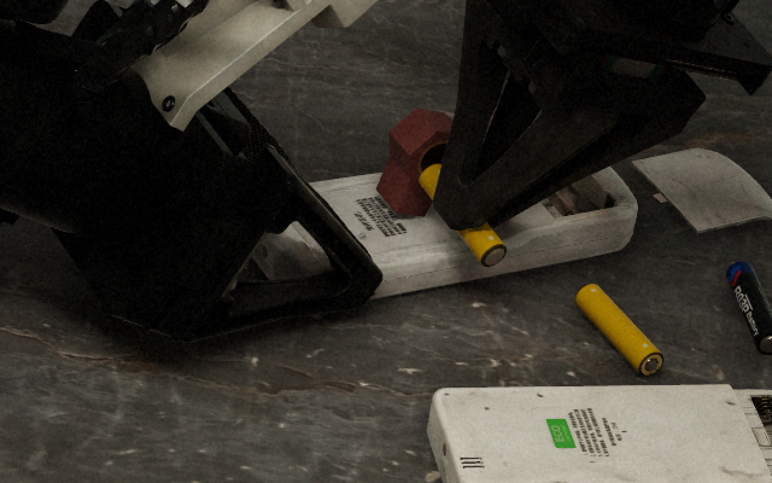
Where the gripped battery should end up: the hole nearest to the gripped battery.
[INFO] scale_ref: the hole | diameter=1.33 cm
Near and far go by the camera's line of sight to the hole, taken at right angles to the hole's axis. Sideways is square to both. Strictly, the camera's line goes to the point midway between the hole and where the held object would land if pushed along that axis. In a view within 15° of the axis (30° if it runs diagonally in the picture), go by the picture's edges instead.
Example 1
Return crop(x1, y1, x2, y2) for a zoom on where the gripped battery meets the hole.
crop(330, 120, 470, 260)
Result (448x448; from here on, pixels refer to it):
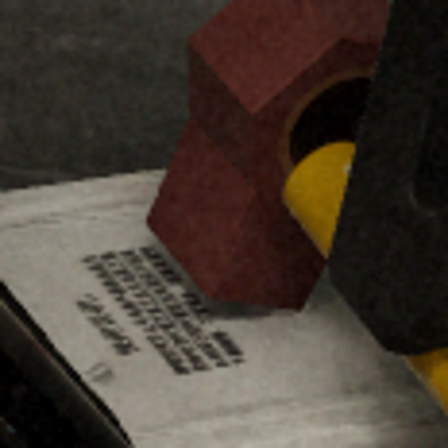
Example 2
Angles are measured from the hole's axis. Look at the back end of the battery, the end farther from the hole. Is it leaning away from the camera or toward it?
Away
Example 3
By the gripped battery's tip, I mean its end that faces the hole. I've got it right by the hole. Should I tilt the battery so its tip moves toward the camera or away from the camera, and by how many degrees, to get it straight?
Tip away from the camera, 11°
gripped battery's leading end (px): [316, 168]
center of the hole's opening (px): [344, 130]
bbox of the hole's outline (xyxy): [289, 77, 398, 182]
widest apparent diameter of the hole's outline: 124 px
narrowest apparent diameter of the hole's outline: 87 px
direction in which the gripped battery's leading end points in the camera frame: [-0.50, -0.67, 0.55]
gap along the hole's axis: 0.003 m
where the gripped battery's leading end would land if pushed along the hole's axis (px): [303, 152]
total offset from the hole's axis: 0.005 m
